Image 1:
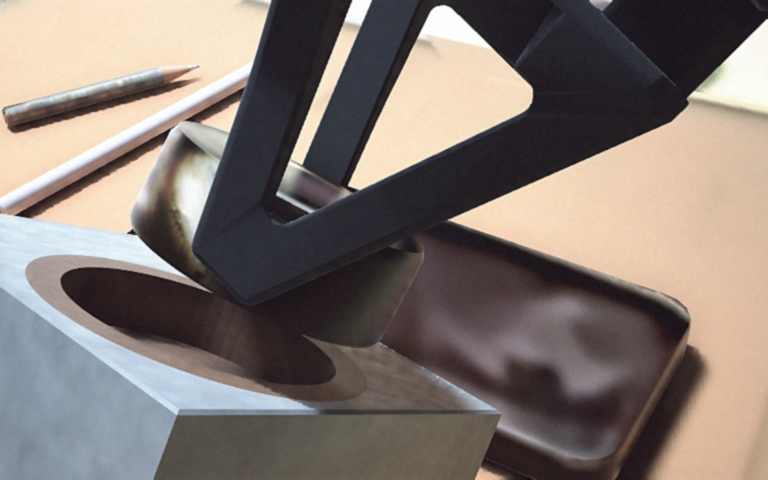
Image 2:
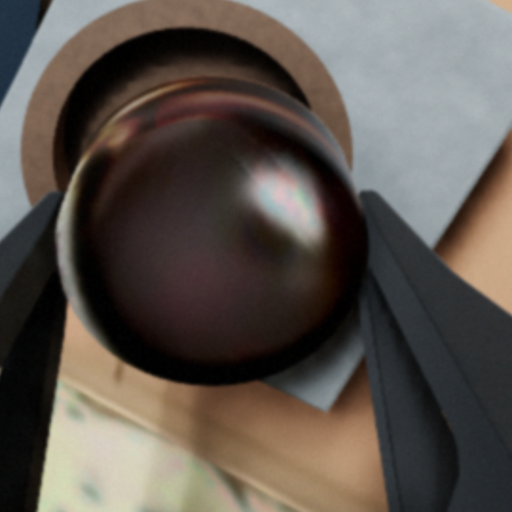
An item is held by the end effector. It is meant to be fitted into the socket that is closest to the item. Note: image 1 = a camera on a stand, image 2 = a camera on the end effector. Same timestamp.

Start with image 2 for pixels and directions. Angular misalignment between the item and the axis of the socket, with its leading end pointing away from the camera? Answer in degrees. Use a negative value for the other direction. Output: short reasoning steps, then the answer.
If it were straight, the item would be seen about 21° from end-on
It's seen about 28° from end-on
Its back end leans 28 - 21 = 7° farther from the camera, so its leading end points closer to the camera
Answer: -7
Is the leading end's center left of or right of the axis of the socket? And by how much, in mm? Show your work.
Leading end at (213, 206), socket at (187, 160)
Gap along the axis ≈ 11.3 mm
Pushed straight in, it lands at (213, 186)
Its miss has a component of 27.7 px right
Scale that way ≈ 4.88 px/mm
Offset = 27.7 / 4.88 = 5.7 mm
Answer: 5.7 mm right
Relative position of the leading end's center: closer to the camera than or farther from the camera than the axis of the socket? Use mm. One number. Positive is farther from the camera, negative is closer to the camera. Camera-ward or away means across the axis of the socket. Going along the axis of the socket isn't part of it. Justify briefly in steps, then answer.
Image 2: leading end at (213, 206), socket at (187, 160)
Image 1: leading end at (256, 276), socket at (201, 322)
Let g be the gap along the axis, d the offset away from image 2's camera, and s the offset to the right in image 2
s ≈ 5.7 mm
In image 2 it looks 8.1 mm out along the axis: 0.31 g + 0.95 d - 0.05 s = 8.1
In image 1 it looks 11.9 mm out along the axis: 0.97 g - 0.08 d + 0.23 s = 11.9
Solving: g = 11.3 mm, d = 5.1 mm
Answer: +5.1
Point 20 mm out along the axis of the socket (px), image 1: (237, 225)
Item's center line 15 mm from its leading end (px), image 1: (291, 208)
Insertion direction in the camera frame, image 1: [-0.36, 0.92, 0.13]
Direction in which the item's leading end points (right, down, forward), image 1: [-0.47, 0.87, 0.15]
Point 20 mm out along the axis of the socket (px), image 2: (183, 194)
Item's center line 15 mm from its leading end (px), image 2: (212, 246)
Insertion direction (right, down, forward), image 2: [-0.01, -0.25, 0.97]
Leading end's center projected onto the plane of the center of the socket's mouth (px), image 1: (236, 330)
